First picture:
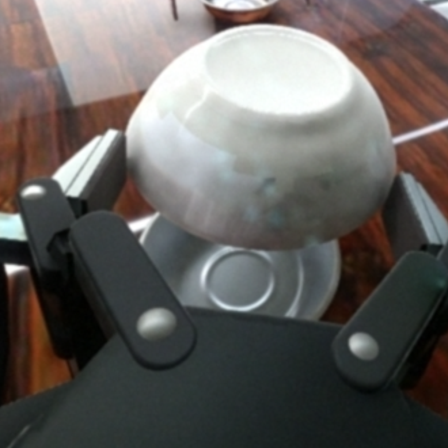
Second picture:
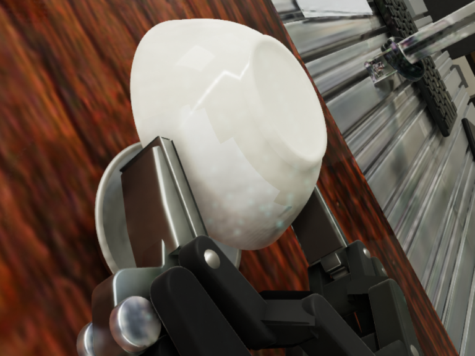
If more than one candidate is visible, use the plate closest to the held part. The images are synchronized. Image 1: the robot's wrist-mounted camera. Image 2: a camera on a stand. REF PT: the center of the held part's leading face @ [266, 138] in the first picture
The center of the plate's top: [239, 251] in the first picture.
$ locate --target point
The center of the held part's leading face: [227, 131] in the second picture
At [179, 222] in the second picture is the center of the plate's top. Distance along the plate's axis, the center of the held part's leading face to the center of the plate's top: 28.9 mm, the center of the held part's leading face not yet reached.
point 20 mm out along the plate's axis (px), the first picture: [237, 219]
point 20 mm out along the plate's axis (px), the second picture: [211, 209]
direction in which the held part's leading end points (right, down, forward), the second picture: [-0.76, 0.33, 0.55]
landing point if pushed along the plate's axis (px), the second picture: [183, 156]
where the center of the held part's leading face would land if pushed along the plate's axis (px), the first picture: [265, 188]
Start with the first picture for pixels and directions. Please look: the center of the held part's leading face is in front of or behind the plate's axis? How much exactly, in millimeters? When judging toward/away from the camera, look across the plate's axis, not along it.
30.6 mm behind
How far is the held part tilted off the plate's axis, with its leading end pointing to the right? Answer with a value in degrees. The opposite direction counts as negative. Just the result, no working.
-5
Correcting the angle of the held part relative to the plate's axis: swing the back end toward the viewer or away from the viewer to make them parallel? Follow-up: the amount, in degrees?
0 degrees
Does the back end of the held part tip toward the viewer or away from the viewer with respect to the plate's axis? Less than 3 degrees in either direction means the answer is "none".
none
